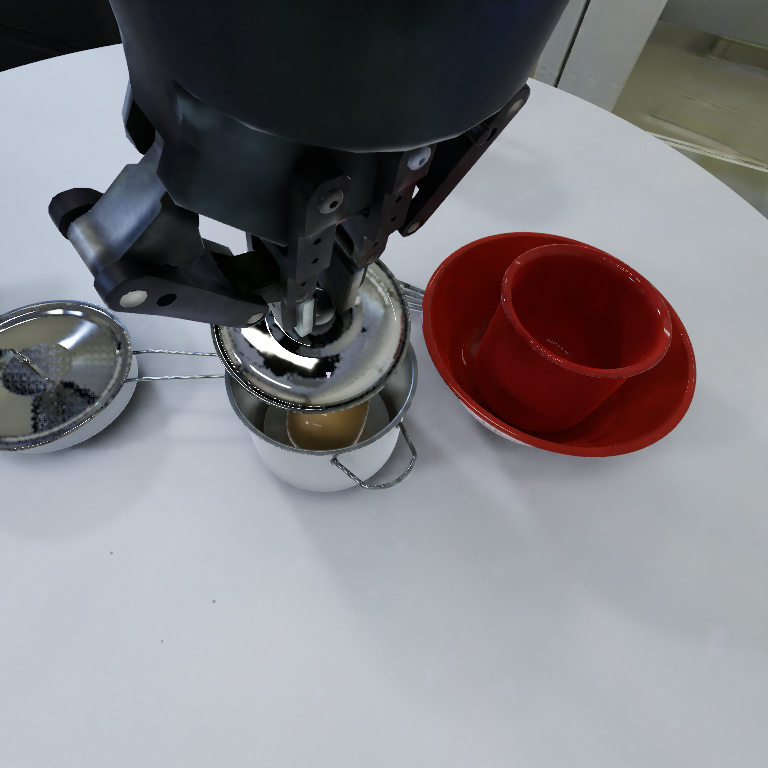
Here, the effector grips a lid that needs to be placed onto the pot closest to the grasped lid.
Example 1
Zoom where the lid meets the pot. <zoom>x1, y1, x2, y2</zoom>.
<zoom>40, 120, 470, 550</zoom>
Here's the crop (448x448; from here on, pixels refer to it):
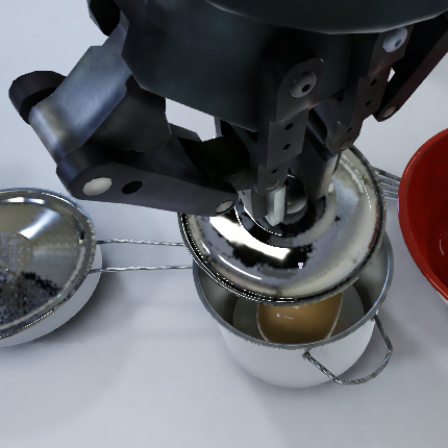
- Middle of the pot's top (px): (295, 255)
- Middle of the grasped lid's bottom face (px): (286, 205)
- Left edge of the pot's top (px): (191, 263)
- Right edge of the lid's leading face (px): (385, 203)
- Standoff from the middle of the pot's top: 18.5 mm
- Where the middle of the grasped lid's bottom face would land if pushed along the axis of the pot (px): (288, 229)
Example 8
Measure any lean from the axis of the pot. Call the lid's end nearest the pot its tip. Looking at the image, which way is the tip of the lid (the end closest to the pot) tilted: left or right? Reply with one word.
left
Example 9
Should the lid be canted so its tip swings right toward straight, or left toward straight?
Right
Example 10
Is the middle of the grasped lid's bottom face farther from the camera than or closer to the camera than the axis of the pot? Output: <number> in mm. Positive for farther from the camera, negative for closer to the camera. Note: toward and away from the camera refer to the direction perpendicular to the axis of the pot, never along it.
15.8
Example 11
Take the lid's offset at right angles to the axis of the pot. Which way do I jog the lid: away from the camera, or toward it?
toward
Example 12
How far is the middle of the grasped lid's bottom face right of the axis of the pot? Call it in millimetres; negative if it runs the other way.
-2.6
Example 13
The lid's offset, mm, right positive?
-2.6 mm
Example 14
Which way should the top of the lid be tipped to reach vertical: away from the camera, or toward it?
away
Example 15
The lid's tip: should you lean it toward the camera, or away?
toward
